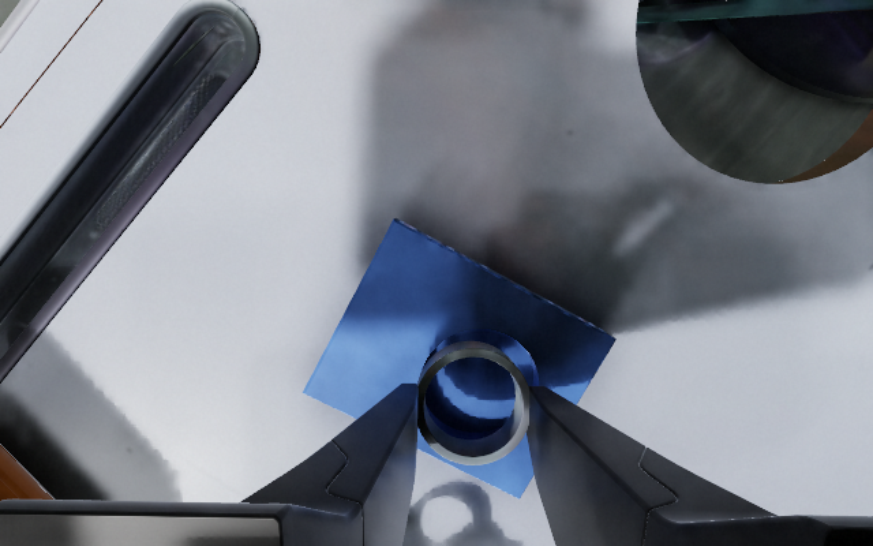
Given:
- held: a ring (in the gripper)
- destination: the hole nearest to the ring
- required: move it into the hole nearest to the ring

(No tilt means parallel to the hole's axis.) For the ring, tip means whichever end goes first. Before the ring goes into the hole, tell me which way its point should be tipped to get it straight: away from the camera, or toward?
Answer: Toward
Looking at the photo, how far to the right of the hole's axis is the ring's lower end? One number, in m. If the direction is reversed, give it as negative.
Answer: -0.003
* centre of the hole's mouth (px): x=479, y=387
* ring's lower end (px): x=470, y=394
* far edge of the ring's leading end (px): x=484, y=445
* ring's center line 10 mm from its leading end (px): x=473, y=406
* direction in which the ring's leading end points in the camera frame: [0.00, -0.01, 1.00]
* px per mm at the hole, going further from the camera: 3.7
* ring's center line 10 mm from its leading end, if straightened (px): x=474, y=412
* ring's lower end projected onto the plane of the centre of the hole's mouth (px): x=468, y=389
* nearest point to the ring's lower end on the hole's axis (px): x=480, y=392
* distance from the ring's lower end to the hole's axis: 0.003 m
